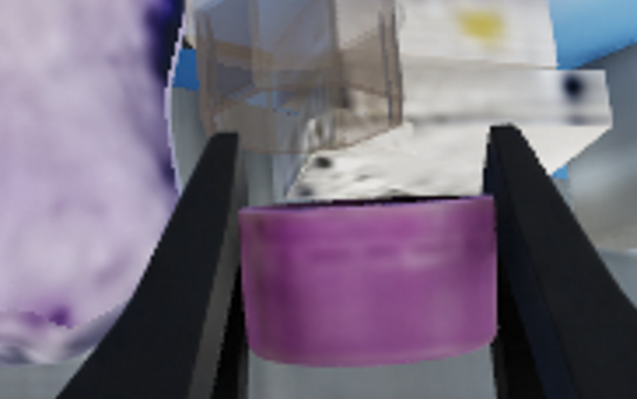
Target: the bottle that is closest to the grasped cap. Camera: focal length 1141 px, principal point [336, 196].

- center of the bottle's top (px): [304, 121]
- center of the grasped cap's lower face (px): [364, 201]
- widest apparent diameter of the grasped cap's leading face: 260 px
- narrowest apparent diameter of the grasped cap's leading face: 9 px
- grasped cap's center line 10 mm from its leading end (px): [369, 286]
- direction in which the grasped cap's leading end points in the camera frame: [-0.06, -1.00, -0.03]
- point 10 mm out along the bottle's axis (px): [311, 203]
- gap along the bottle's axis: 9.4 mm
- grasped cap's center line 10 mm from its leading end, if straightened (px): [373, 285]
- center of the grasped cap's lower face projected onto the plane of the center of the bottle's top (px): [357, 126]
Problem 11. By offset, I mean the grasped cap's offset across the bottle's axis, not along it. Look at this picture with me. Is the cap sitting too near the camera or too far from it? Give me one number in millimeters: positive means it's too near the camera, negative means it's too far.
-3.3 mm
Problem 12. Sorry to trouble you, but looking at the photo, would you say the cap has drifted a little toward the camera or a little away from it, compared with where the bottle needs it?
away
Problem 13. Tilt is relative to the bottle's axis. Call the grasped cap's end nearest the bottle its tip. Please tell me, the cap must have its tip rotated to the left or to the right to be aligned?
To the left.
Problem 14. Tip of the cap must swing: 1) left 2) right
1
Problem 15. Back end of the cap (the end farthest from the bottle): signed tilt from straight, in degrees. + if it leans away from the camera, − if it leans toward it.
18°
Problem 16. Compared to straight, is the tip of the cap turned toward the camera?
Yes
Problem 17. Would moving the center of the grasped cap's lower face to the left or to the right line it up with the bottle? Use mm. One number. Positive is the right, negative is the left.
-6.1
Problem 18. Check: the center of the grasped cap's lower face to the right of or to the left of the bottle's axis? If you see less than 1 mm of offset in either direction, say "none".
right
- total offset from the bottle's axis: 7.0 mm
